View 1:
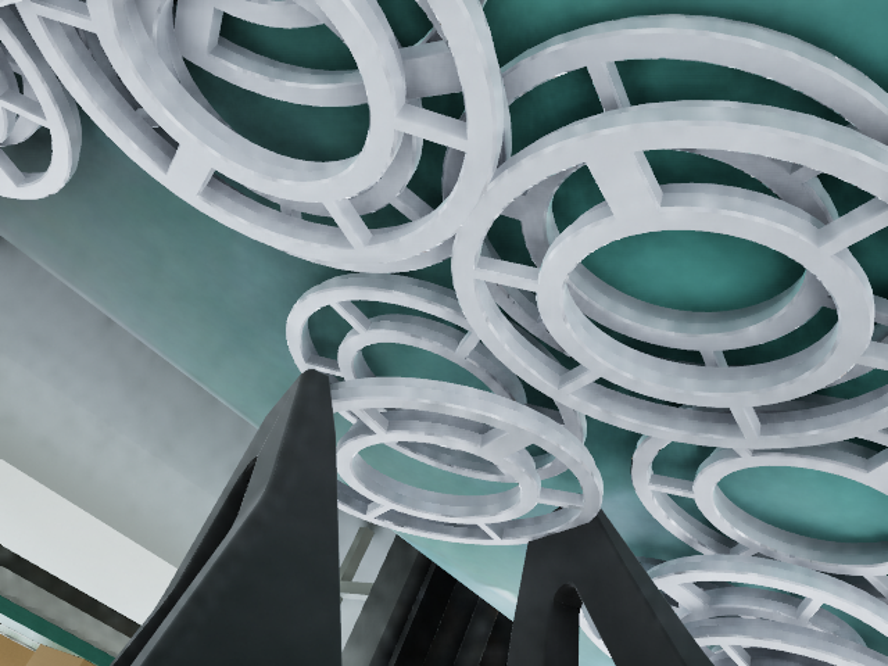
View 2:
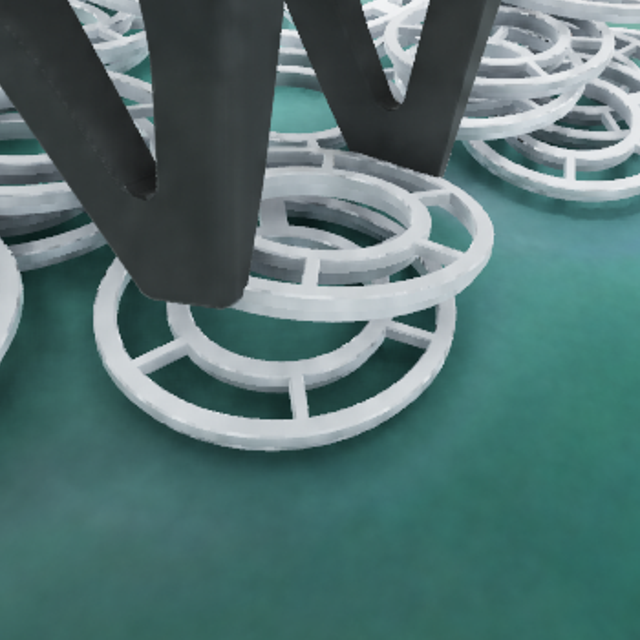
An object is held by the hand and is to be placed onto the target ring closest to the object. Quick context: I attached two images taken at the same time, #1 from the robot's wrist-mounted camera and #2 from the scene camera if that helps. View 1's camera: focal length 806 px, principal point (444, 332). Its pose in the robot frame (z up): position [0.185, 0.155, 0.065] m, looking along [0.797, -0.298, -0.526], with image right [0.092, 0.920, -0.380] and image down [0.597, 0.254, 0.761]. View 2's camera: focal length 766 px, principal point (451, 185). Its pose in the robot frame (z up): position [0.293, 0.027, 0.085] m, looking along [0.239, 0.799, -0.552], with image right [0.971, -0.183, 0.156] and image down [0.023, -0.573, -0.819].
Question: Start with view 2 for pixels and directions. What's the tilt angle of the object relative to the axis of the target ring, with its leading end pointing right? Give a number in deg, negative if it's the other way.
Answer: -1

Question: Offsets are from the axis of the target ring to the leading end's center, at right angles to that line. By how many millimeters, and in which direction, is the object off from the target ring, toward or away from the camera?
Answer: 5.1 mm away from the camera

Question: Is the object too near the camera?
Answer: No

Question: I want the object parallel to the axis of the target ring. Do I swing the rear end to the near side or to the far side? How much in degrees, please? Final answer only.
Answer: 12° to the near side

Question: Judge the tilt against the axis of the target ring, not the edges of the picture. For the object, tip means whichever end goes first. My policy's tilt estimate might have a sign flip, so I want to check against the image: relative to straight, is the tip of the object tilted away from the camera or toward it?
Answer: The tip is tilted toward the camera.

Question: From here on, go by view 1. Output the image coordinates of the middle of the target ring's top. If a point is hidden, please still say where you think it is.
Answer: (428, 396)

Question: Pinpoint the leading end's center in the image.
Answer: (440, 458)

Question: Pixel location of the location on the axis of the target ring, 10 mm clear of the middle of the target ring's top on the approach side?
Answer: (403, 447)

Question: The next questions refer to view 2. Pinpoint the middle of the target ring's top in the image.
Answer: (284, 291)

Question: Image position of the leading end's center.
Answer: (318, 233)

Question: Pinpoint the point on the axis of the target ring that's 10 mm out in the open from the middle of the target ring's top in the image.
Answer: (286, 240)

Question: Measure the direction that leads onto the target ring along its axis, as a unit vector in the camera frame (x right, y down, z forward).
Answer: [-0.16, 0.82, 0.55]

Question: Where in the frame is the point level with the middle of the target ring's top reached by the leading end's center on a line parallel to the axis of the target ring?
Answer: (315, 270)

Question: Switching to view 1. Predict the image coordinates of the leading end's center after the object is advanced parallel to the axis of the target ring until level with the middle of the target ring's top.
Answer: (457, 420)

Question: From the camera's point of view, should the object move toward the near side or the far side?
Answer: Toward the near side.

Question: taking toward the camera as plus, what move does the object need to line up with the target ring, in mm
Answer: +3.2 mm
